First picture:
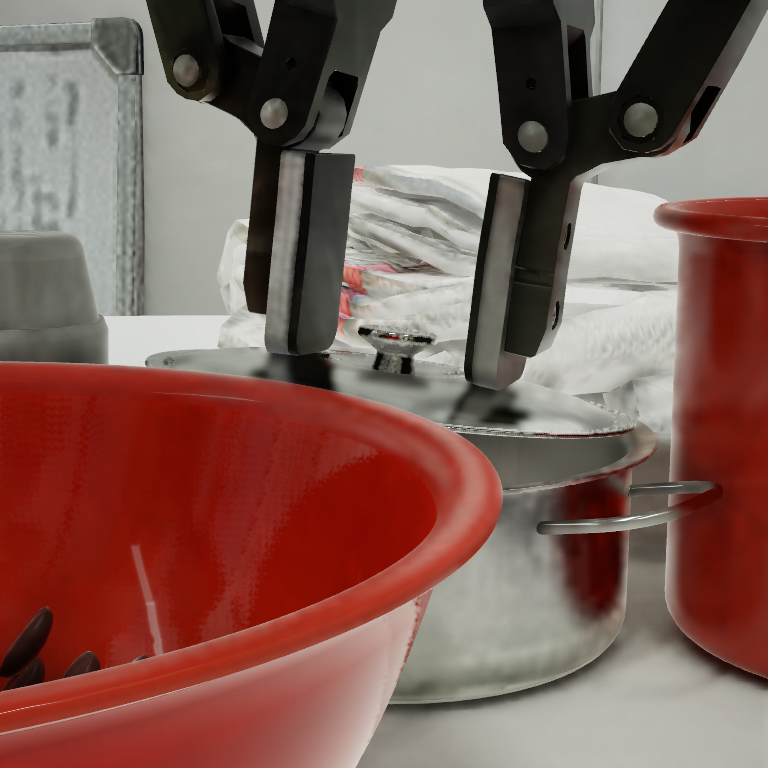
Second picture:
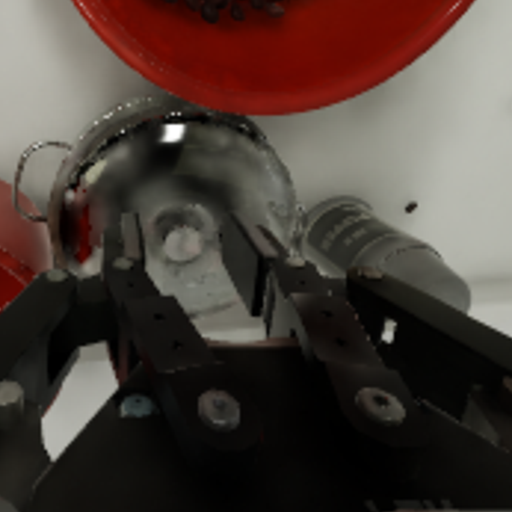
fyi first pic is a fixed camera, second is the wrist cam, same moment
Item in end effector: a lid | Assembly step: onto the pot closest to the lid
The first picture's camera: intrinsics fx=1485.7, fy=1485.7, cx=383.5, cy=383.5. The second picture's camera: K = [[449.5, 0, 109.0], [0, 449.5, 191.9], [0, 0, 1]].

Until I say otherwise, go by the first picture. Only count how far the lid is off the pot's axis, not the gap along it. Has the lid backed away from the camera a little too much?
Yes
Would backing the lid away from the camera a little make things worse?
Yes
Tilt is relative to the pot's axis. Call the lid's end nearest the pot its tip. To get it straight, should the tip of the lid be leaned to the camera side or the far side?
Lean it 4° to the far side.
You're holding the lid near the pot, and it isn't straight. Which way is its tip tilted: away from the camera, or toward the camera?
toward
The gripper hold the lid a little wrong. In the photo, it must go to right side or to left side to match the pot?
Right side
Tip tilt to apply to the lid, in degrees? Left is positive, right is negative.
-7°
